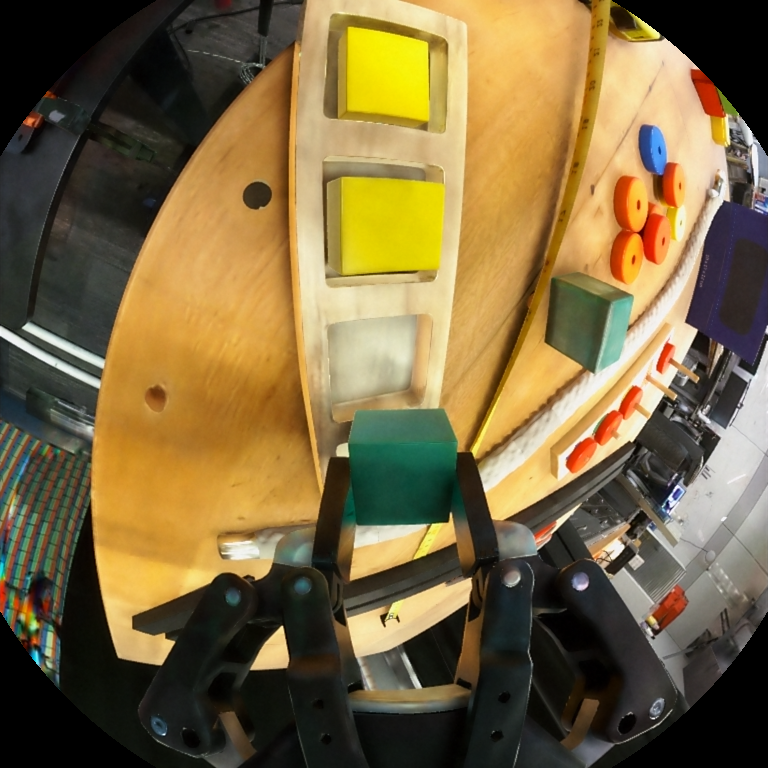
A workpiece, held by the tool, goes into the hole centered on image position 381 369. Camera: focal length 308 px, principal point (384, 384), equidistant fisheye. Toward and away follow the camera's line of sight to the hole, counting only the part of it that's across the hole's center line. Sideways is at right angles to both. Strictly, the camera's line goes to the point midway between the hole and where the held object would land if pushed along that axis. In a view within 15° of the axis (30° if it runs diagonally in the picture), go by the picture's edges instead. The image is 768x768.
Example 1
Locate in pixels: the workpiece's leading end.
(400, 449)
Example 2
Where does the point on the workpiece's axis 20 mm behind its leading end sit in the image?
(402, 481)
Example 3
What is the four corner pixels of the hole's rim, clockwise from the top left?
(326, 323), (434, 312), (423, 404), (332, 424)
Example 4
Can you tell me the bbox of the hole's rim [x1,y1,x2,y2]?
[326, 312, 434, 424]
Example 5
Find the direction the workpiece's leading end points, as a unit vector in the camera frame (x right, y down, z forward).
[0.01, -0.34, 0.94]
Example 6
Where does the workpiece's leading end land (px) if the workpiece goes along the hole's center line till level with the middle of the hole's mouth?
(386, 427)
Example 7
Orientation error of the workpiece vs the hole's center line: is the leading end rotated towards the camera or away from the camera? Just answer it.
Away
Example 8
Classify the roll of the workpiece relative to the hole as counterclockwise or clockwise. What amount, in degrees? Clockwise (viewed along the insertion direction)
Counterclockwise, 1 degree
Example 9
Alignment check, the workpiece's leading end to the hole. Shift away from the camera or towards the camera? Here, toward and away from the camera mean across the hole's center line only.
Towards
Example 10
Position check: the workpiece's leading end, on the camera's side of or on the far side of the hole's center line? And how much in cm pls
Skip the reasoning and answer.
Far side, 2.5 cm
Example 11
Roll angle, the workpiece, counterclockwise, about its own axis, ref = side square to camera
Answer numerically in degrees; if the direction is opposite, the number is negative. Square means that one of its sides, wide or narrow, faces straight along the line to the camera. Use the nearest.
-3
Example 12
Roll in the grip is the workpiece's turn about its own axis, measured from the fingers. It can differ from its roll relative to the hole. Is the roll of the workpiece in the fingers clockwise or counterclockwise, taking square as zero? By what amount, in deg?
Clockwise, 1 degree
